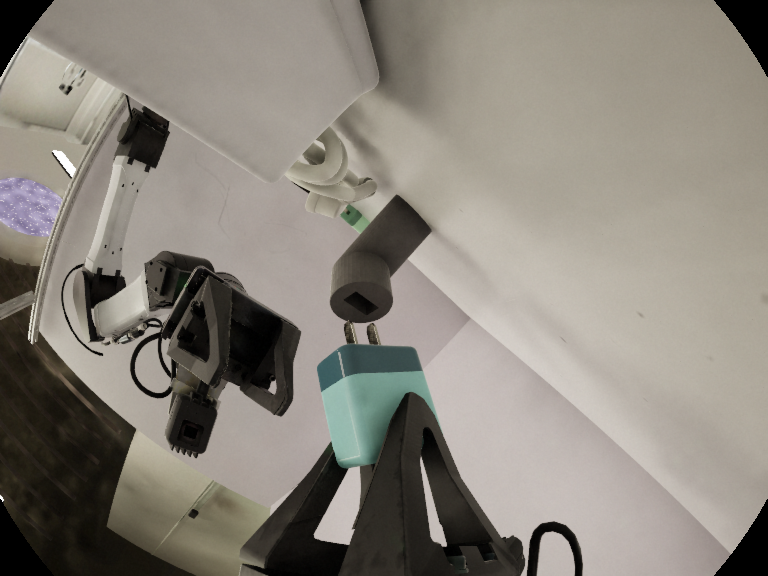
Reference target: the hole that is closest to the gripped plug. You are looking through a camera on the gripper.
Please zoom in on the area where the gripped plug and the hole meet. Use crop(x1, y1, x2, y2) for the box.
crop(260, 270, 420, 430)
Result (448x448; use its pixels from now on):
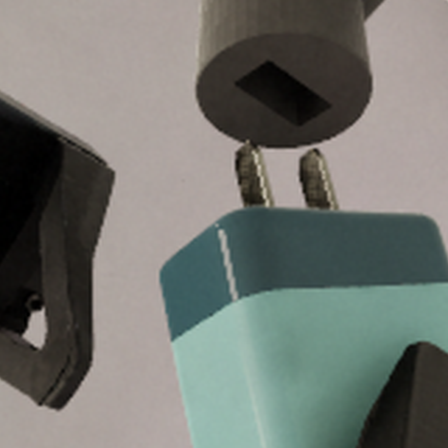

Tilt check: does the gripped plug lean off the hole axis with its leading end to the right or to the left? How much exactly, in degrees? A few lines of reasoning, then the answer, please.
Leading end at (277, 149)
30 mm back along its center line: (321, 324)
If it were straight, that would be at (284, 314)
The difference has a component of 37.5 px to the right
At about 6.85 px/mm, that's 37.5 / 6.85 = 5.5 mm
Its tail end leans asin(5.5 / 30) = 11° that way, so its leading end points to the left
Answer: 11° left

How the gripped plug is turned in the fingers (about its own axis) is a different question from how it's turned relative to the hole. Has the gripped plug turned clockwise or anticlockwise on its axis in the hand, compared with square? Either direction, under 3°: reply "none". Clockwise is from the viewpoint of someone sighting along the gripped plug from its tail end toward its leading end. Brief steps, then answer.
Across its leading end, its midline runs from (241, 145) to (311, 153)
Square in the fingers, that would run from (247, 141) to (305, 157)
So it's rolled about 13° anticlockwise
Answer: Anticlockwise

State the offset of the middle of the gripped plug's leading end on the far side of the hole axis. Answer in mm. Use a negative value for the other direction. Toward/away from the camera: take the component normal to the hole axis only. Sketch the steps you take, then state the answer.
Leading end at (277, 149), hole at (284, 95)
Gap along the axis ≈ 9.7 mm
Pushed straight in, it lands at (276, 104)
Its miss has a component of 9.5 px further from the camera
Scale that way ≈ 3.87 px/mm
Offset = 9.5 / 3.87 = 2.5 mm
Answer: +2.5

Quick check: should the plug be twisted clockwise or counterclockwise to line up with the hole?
clockwise

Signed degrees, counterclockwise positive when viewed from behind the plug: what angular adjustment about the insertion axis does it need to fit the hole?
-14

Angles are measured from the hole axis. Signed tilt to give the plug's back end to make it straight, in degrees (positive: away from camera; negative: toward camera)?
-12°
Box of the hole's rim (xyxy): [233, 59, 333, 127]
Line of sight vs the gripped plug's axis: 65°
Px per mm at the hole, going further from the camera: 3.9
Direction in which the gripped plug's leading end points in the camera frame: [-0.25, -0.83, 0.50]
